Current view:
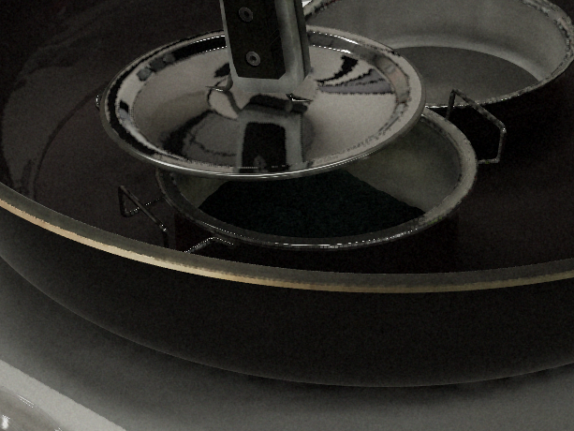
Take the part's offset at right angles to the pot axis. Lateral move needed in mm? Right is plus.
16.0 mm
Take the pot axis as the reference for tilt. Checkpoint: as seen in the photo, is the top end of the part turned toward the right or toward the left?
left
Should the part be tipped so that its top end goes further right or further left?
right
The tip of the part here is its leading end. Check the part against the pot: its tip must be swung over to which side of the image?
Left
